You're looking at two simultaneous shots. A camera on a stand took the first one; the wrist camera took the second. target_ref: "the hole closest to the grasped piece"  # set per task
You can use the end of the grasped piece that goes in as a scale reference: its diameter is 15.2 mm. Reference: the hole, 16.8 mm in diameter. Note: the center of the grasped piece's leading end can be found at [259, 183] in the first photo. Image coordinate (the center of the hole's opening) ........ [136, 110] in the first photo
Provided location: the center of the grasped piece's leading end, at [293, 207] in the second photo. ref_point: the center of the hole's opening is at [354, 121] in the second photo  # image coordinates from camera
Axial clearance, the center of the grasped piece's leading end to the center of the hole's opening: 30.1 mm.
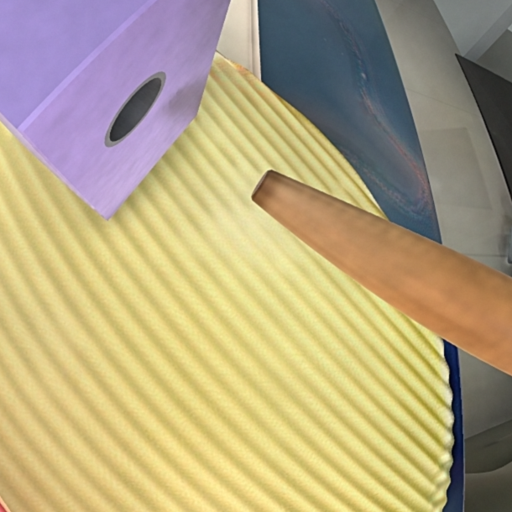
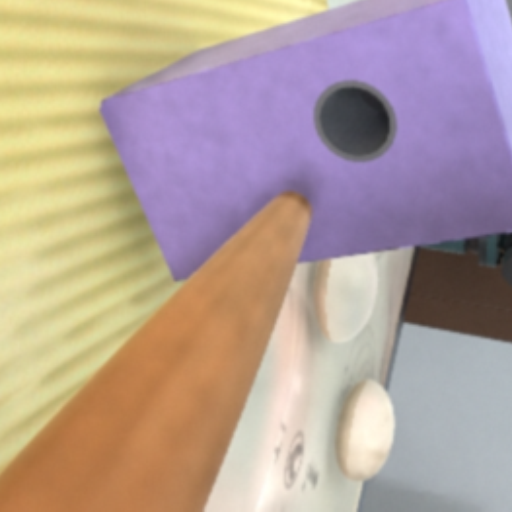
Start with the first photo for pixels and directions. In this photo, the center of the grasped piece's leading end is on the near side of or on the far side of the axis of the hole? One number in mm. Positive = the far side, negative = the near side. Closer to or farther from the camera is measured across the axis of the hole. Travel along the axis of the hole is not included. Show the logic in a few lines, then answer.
The first photo: leading end at [259, 183], hole at [136, 110]
The second photo: leading end at [293, 207], hole at [354, 121]
Let g be the gap along the axis, d the offset away from the first photo's camera, and s the offset downward in the first photo
s ≈ -3.6 mm
In the first photo it looks 30.6 mm out along the axis: 0.96 g + 0.27 d + 0.01 s = 30.6
In the second photo it looks 20.1 mm out along the axis: 0.47 g + 0.85 d - 0.25 s = 20.1
Solving: g = 30.3 mm, d = 5.9 mm
Answer: 5.9

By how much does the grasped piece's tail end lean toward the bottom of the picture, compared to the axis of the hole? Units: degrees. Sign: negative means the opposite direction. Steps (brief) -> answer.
Leading end at [259, 183]
50 mm back along its center line: [430, 283]
If it were straight, that would be at [423, 297]
The difference has a component of 15.8 px toward the top of the picture
At about 4.11 px/mm, that's 15.8 / 4.11 = 3.8 mm
Its tail end leans asin(3.8 / 50) = 4° that way, so its leading end points toward the bottom of the picture
Answer: -4
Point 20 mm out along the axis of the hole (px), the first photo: [211, 168]
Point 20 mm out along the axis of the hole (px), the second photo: [324, 157]
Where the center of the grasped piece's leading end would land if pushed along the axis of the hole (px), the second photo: [343, 146]
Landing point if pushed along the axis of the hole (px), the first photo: [151, 101]

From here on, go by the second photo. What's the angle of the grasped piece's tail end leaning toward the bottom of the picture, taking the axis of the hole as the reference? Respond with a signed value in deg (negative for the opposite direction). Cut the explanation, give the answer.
4
